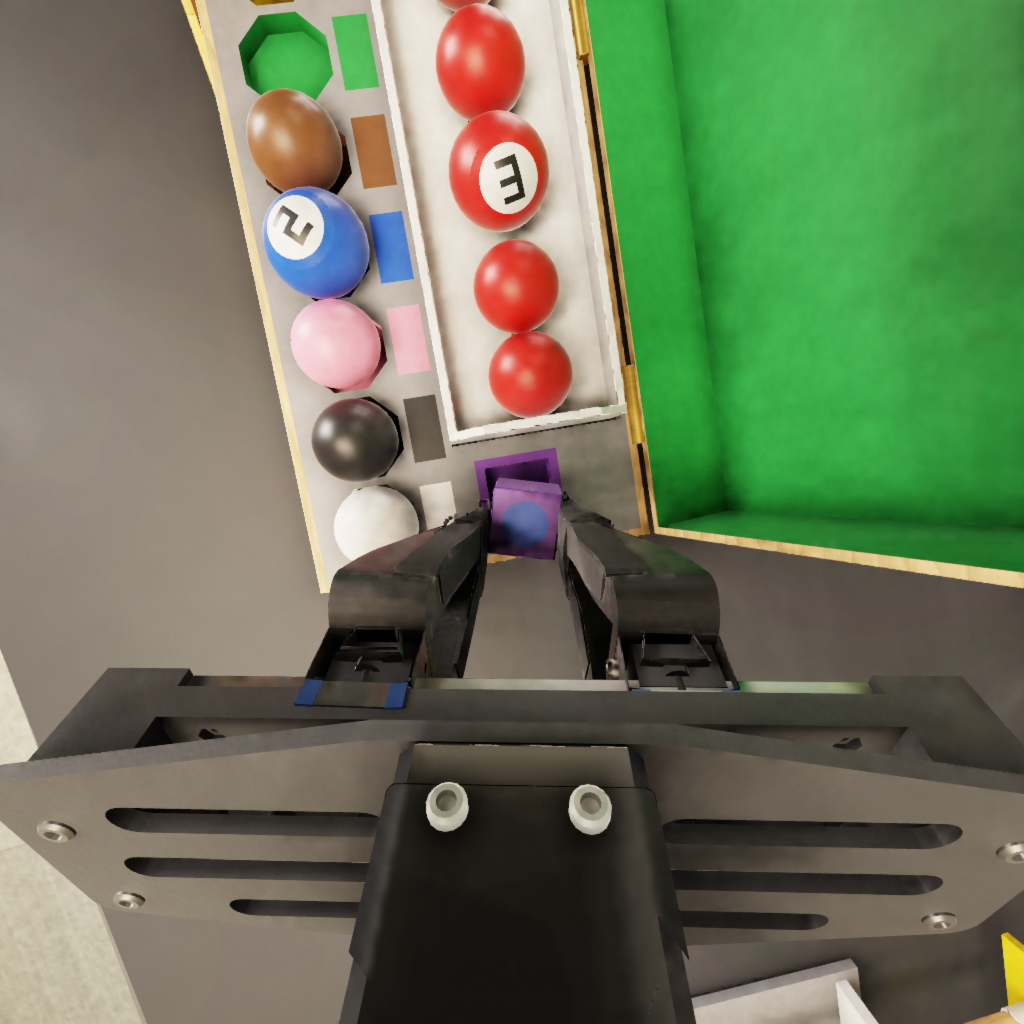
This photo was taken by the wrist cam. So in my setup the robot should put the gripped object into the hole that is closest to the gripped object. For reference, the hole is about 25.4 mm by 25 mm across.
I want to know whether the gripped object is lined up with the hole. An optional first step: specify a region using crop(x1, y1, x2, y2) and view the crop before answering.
crop(410, 410, 600, 600)
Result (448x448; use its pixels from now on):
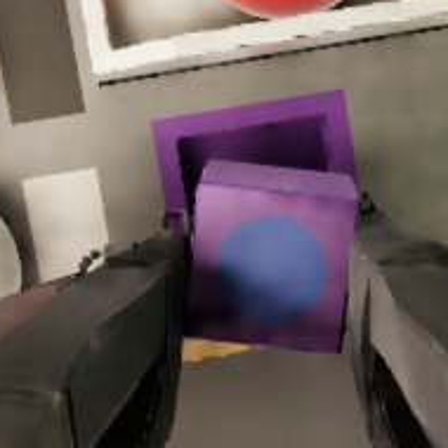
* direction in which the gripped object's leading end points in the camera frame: [0.03, -0.20, 0.98]

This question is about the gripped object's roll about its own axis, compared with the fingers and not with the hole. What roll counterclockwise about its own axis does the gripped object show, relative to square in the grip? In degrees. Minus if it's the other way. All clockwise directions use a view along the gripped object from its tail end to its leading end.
-7
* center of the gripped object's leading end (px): (271, 237)

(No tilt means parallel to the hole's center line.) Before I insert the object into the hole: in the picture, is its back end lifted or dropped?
Dropped
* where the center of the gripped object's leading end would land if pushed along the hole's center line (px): (262, 230)

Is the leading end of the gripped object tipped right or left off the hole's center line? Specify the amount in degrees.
right, 7°

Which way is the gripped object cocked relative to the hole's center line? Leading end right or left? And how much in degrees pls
right, 7°

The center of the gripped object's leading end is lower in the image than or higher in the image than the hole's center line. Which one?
lower

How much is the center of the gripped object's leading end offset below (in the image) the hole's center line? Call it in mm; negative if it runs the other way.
+4.7
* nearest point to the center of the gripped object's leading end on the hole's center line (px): (272, 206)
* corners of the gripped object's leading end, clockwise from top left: (207, 158), (352, 174), (334, 314), (192, 298)
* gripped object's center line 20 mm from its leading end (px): (270, 266)
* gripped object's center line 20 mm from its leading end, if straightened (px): (287, 250)

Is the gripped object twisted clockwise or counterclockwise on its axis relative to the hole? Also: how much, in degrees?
clockwise, 15°
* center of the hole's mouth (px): (263, 201)
